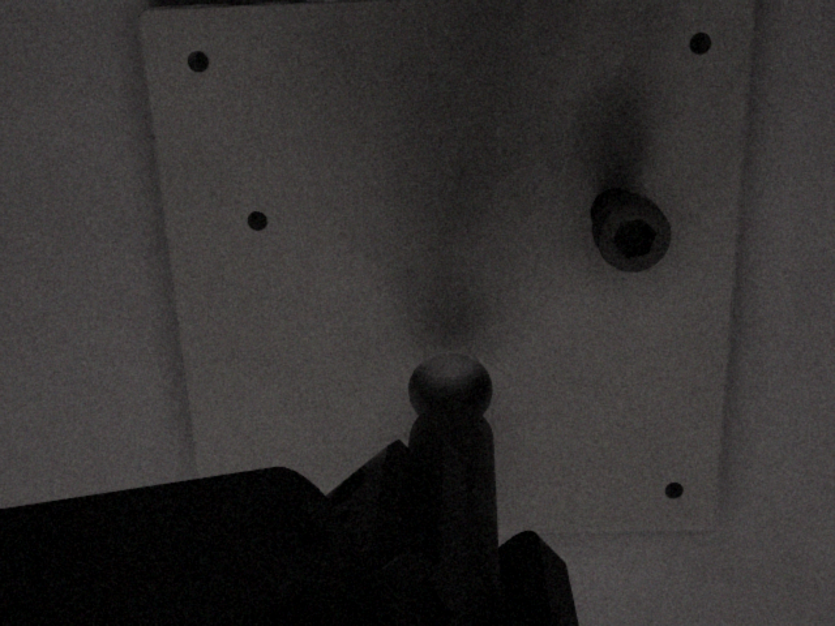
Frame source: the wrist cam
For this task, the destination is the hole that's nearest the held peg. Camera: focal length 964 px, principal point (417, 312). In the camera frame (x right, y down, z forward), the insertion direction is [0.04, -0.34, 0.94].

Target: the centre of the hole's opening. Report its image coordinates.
(450, 390)
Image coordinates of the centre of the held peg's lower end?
(451, 440)
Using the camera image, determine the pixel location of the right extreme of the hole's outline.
(492, 391)
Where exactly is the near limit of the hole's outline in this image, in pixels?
(450, 351)
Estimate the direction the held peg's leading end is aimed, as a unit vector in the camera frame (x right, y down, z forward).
[0.05, -0.35, 0.93]
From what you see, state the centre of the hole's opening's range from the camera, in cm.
19.6 cm
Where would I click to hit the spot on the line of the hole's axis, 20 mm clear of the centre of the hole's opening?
(449, 435)
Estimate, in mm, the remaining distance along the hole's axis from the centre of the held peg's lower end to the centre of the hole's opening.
18.5 mm
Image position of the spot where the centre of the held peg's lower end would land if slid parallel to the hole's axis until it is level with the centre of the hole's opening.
(451, 397)
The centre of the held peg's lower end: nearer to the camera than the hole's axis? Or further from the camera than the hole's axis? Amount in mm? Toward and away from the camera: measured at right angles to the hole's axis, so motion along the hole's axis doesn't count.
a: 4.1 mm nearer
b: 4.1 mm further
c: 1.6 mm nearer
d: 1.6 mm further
d
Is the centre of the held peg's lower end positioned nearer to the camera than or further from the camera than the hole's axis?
further
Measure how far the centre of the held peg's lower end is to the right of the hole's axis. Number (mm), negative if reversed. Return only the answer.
0.3
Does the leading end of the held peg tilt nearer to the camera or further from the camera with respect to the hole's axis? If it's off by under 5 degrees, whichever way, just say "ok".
ok
